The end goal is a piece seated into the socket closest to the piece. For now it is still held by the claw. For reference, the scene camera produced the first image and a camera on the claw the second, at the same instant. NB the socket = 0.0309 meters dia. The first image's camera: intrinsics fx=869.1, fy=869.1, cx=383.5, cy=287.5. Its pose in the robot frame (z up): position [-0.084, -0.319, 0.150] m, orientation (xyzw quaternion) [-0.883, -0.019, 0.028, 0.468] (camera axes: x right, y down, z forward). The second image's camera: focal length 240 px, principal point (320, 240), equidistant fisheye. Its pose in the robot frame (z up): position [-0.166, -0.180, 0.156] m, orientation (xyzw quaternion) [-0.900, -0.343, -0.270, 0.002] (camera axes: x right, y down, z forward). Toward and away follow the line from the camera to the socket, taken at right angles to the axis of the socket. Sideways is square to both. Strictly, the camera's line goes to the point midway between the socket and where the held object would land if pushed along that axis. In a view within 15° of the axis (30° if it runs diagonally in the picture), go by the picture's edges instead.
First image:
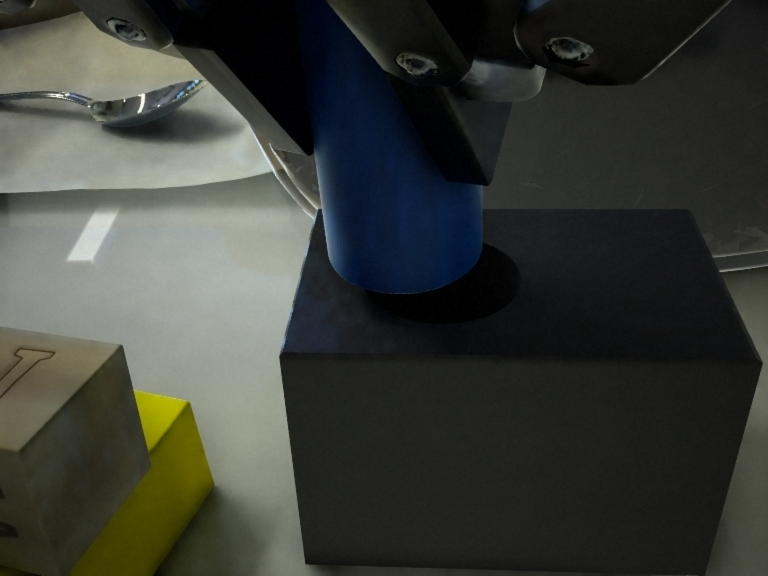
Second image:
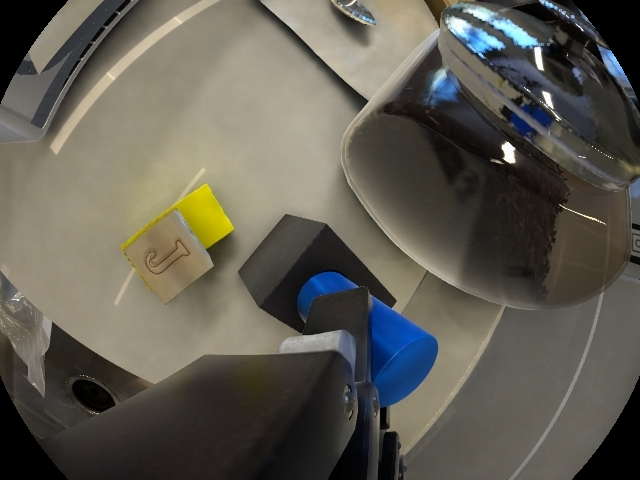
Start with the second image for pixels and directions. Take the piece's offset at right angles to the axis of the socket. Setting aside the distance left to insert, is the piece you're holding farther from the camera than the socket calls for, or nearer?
Nearer
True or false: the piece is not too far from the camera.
True
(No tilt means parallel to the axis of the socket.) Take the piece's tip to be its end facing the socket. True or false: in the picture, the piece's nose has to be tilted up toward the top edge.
False
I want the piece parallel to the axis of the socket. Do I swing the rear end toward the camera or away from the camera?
Away
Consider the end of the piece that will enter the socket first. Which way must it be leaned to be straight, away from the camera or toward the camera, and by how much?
Toward the camera, 2°
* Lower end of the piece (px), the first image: (404, 247)
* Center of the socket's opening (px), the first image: (441, 276)
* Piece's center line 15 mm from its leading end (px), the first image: (400, 178)
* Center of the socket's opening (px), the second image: (326, 296)
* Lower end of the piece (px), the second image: (324, 299)
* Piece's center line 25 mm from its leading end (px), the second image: (350, 324)
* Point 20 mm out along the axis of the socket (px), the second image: (348, 312)
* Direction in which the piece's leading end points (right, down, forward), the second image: [-0.42, -0.22, 0.88]
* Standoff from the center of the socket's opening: 7.8 mm
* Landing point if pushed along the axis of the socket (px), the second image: (316, 293)
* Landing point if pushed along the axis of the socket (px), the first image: (405, 281)
